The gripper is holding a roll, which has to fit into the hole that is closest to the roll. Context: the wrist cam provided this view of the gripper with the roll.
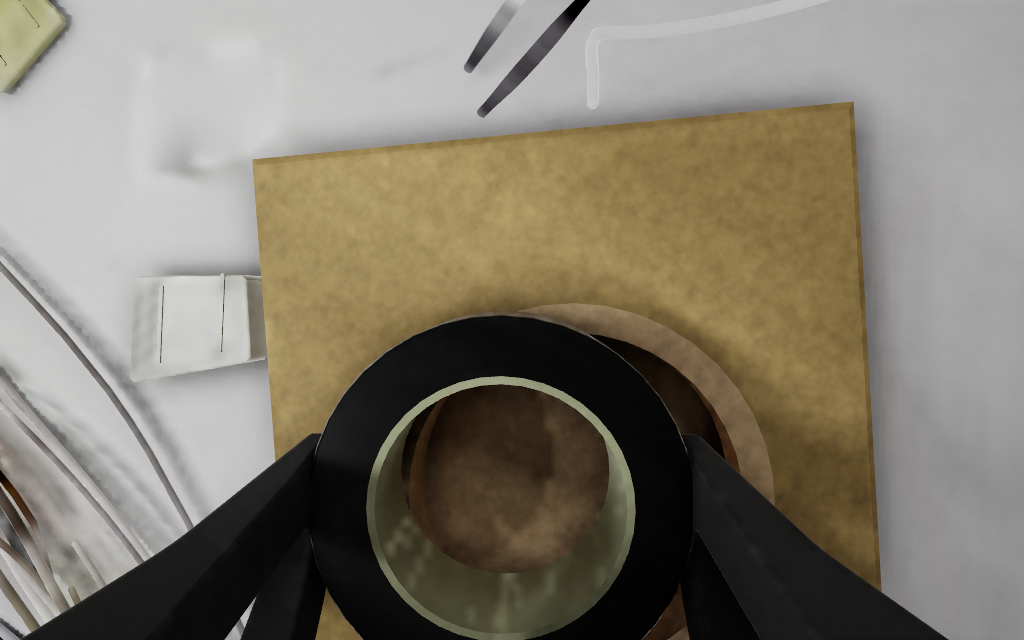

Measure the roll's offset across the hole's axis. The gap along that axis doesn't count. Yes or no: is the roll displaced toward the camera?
Yes
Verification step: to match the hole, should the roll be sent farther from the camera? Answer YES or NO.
YES
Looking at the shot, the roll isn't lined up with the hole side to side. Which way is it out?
Left
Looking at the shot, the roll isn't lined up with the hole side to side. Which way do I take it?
Right
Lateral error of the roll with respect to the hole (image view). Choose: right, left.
Left
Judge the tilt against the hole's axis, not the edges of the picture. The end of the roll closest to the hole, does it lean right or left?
It leans left.
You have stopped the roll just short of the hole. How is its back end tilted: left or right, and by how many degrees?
Right, 5°
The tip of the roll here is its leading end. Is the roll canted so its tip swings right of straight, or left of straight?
Left
